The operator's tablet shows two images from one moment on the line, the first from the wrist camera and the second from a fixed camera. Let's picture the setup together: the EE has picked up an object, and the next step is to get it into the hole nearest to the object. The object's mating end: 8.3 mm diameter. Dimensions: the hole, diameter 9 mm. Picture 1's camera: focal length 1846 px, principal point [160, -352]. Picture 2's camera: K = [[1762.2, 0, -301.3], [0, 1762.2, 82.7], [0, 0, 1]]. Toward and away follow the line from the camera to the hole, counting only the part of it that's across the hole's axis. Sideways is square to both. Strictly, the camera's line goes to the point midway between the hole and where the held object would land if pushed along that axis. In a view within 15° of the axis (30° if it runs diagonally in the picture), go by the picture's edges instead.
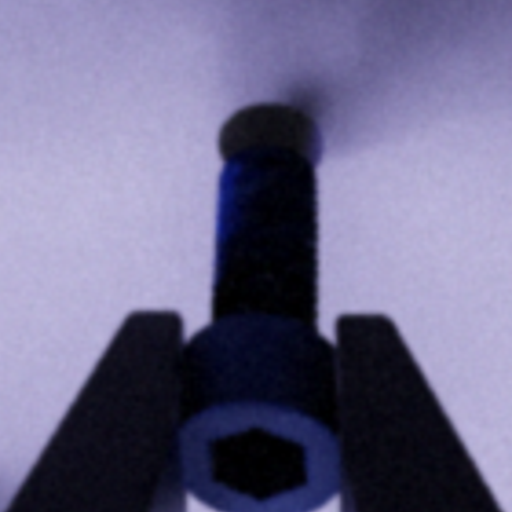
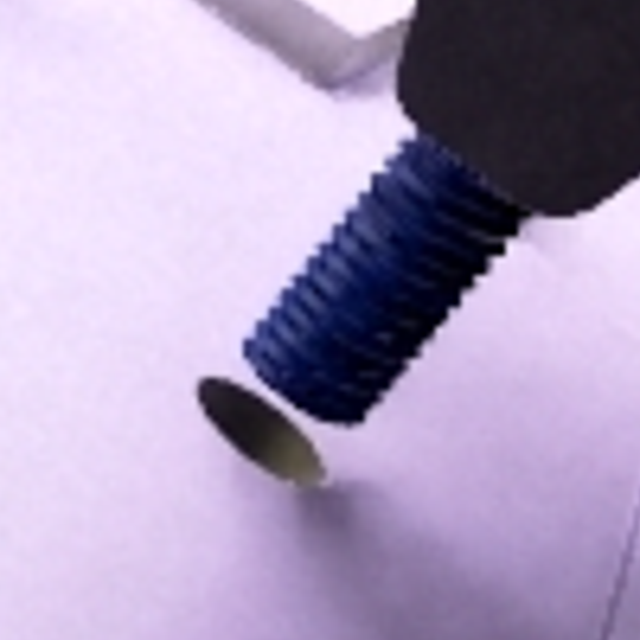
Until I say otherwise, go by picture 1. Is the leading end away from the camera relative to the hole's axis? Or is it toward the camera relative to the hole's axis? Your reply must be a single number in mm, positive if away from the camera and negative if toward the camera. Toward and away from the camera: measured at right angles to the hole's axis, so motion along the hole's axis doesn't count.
0.0
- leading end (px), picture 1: [267, 177]
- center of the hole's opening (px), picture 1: [271, 145]
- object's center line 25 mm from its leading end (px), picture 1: [258, 423]
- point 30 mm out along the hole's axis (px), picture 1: [259, 434]
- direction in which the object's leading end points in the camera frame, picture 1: [0.08, -0.46, 0.89]
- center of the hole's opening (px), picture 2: [261, 429]
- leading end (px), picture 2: [300, 383]
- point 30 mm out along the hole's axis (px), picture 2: [587, 34]
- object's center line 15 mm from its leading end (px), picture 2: [456, 191]
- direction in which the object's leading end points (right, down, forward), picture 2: [-0.45, 0.80, 0.40]
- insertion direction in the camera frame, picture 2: [-0.46, 0.79, 0.40]
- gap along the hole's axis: 3.9 mm
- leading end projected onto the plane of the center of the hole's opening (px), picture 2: [262, 428]
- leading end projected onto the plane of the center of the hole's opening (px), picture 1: [269, 145]
